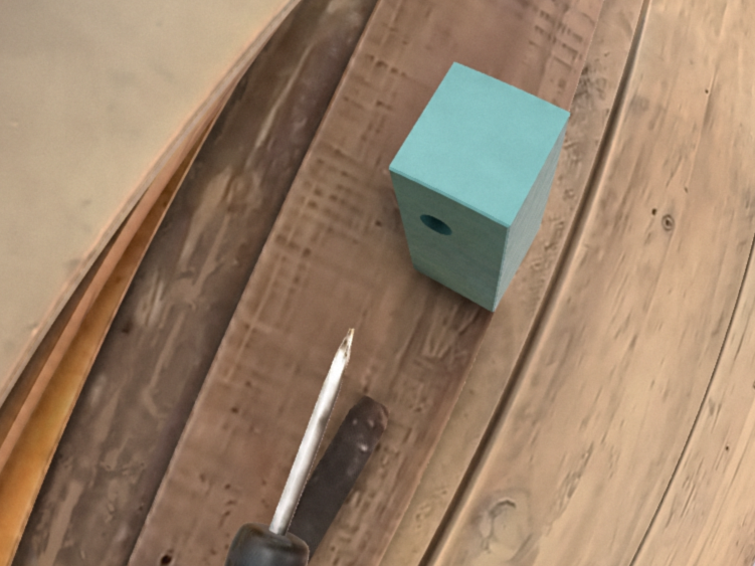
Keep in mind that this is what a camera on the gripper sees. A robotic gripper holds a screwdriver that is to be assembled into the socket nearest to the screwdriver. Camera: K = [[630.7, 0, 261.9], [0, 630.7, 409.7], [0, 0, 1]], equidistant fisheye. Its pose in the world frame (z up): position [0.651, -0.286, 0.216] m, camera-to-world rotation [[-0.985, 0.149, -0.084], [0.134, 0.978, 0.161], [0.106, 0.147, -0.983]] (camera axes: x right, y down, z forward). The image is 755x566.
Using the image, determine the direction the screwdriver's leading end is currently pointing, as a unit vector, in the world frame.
[-0.48, -0.87, -0.09]

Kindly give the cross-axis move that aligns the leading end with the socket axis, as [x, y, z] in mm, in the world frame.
[-3.8, 3.1, -0.9]

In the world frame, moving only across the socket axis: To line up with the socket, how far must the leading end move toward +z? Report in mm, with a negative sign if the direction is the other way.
-1

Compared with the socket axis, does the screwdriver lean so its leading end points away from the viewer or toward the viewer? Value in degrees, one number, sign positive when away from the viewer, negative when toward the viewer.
2.8

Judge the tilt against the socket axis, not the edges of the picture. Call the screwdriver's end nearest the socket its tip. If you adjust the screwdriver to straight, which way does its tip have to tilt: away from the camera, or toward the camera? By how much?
Toward the camera, 2.8 degrees

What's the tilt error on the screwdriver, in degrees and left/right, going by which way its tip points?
11.1° left

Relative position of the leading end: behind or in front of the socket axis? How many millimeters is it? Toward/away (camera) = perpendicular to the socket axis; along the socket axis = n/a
in front, 2 mm
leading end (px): (352, 328)
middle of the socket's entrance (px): (436, 224)
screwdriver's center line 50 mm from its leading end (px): (279, 523)
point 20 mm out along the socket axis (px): (396, 290)
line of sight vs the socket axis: 71.5°
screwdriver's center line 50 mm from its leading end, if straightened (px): (244, 504)
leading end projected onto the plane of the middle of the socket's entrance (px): (421, 213)
